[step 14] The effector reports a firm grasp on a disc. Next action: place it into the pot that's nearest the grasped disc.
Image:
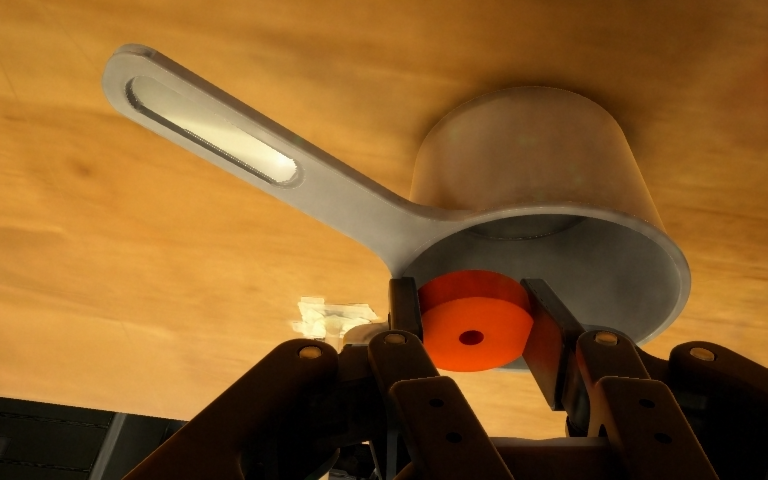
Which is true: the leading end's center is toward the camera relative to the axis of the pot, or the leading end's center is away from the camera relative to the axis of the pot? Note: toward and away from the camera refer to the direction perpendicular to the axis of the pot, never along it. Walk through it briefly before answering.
Leading end at [467, 310], pot at [531, 306]
Gap along the axis ≈ 3.1 mm
Pushed straight in, it lands at [467, 301]
Its miss has a component of 7.0 px toward the camera
Scale that way ≈ 1.86 px/mm
Offset = 7.0 / 1.86 = 3.8 mm
Final answer: toward
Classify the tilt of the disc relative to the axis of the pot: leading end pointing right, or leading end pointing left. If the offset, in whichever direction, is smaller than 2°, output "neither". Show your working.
Leading end at [467, 310]
10 mm back along its center line: [471, 338]
If it were straight, that would be at [468, 339]
The difference has a component of 3.4 px right
At about 3.52 px/mm, that's 3.4 / 3.52 = 1.0 mm
Its rear end leans asin(1.0 / 10) = 6° that way, so its leading end points left
Final answer: left
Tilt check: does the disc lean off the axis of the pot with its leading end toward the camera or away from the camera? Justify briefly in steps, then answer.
If it were straight, the disc would be seen about 57° from end-on
It's seen about 52° from end-on
Its rear end leans 57 - 52 = 5° toward the camera, so its leading end points away from the camera
Final answer: away
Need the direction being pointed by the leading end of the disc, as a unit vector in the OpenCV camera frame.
[0.00, -0.70, 0.72]
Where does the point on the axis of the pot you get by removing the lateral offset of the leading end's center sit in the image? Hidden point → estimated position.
[532, 314]
